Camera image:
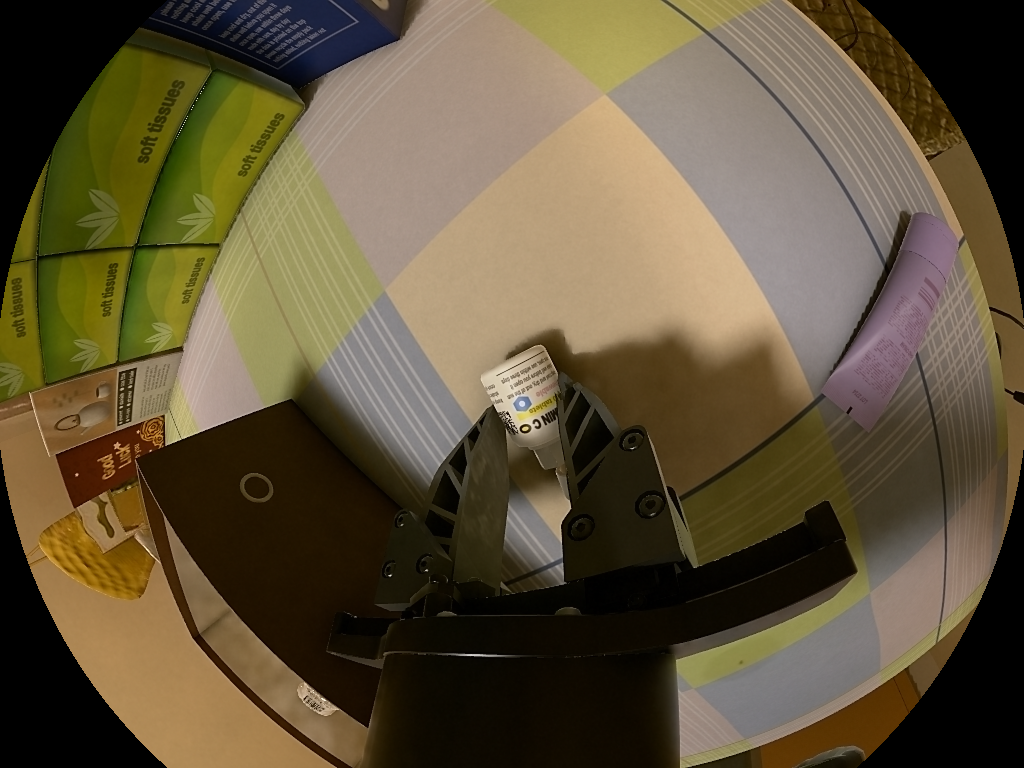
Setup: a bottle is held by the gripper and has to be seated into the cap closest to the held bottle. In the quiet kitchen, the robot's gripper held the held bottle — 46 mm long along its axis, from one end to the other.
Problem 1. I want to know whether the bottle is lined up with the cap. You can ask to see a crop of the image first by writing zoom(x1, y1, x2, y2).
zoom(420, 280, 670, 530)
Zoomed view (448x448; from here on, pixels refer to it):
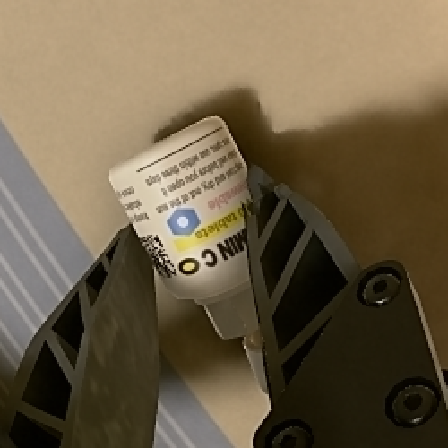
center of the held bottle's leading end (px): [252, 319]
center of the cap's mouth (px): [289, 327]
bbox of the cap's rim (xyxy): [250, 308, 328, 346]
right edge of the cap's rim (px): [327, 313]
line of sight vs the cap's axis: 68°
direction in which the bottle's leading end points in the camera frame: [0.46, 0.89, 0.07]
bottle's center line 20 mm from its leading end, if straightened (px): [225, 239]
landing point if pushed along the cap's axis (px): [259, 340]
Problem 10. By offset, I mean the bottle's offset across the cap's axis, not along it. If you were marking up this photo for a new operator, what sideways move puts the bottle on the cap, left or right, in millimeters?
Right, 7.6 mm
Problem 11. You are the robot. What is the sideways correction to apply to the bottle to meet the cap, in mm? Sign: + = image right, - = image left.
+7.6 mm
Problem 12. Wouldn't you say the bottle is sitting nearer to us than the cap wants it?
Yes
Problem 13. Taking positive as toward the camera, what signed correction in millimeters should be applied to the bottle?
-2.3 mm
